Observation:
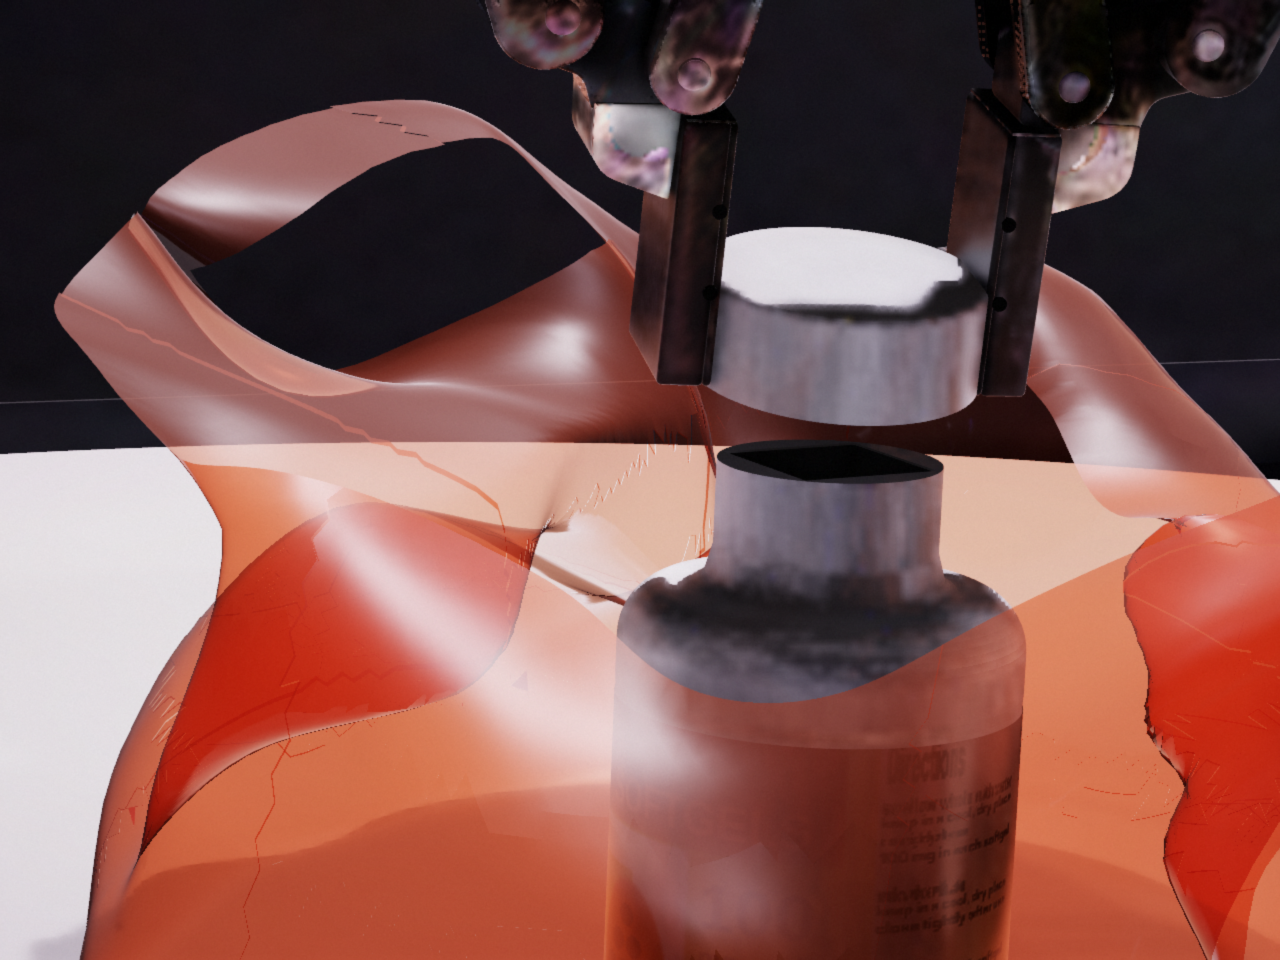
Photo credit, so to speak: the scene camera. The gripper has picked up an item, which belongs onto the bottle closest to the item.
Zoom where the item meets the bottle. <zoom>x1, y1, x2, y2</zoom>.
<zoom>600, 180, 1050, 630</zoom>
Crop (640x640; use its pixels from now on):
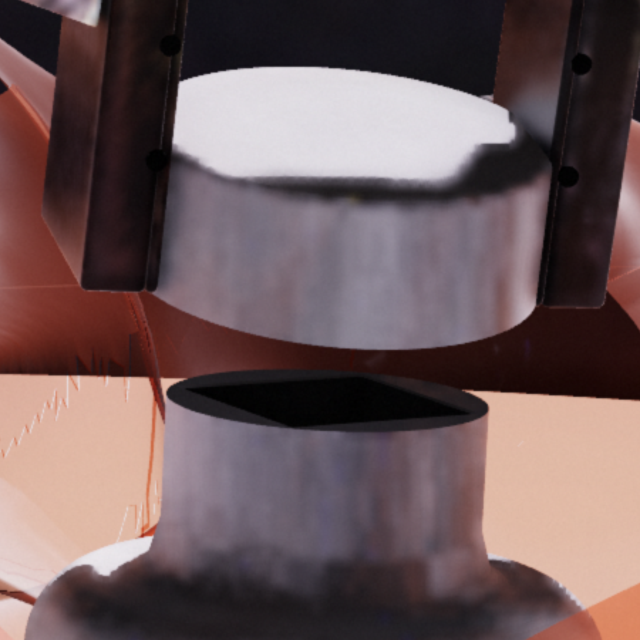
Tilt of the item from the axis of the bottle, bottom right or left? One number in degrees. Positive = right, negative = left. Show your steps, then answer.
Bottom at (331, 274)
10 mm back along its center line: (342, 175)
If it were straight, that would be at (336, 170)
The difference has a component of 6.2 px right
At about 10.58 px/mm, that's 6.2 / 10.58 = 0.6 mm
Its top leans asin(0.6 / 10) = 3° that way, so its bottom points left
So: -3
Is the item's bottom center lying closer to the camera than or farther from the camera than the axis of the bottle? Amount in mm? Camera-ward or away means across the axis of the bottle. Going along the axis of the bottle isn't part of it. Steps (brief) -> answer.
Bottom at (331, 274), bottle at (327, 399)
Gap along the axis ≈ 11.7 mm
Pushed straight on, it lands at (326, 395)
Its miss has a component of 3.2 px farther from the camera
Scale that way ≈ 2.0 px/mm
Offset = 3.2 / 2.0 = 1.6 mm
So: farther, 1.6 mm
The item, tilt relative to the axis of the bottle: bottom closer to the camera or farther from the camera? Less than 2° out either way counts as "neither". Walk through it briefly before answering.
Bottom at (331, 274)
10 mm back along its center line: (342, 175)
If it were straight, that would be at (336, 170)
The difference has a component of 2.8 px closer to the camera
At about 1.61 px/mm, that's 2.8 / 1.61 = 1.7 mm
Its top leans asin(1.7 / 10) = 10° that way, so its bottom points farther from the camera
So: farther
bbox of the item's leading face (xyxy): [126, 204, 536, 349]
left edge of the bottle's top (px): (164, 391)
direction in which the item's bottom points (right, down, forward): [-0.08, 0.93, 0.37]
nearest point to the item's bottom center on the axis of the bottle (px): (332, 277)
